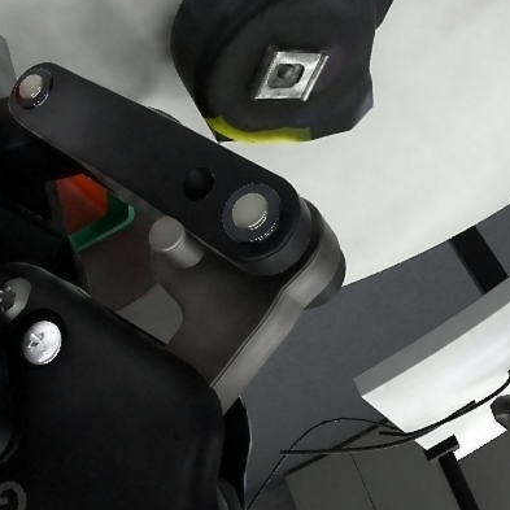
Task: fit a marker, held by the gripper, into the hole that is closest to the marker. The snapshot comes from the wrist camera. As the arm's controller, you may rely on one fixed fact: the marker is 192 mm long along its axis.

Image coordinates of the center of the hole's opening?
(91, 207)

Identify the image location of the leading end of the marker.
(79, 206)

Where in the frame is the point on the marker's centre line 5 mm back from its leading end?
(69, 198)

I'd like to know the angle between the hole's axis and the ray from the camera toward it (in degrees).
42

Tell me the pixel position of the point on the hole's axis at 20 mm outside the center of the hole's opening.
(54, 177)

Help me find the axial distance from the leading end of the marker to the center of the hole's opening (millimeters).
2.5

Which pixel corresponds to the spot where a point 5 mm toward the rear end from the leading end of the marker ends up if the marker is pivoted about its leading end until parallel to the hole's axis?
(69, 199)

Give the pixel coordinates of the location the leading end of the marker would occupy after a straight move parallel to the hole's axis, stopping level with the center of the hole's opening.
(83, 210)

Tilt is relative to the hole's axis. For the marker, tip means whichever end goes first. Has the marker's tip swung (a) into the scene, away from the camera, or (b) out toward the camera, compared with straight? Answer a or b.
b

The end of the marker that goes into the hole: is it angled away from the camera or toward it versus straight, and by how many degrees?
Toward the camera, 4°

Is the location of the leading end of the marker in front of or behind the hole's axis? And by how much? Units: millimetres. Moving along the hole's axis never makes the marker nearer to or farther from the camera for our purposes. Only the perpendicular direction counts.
2.2 mm behind

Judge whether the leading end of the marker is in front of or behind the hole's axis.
behind
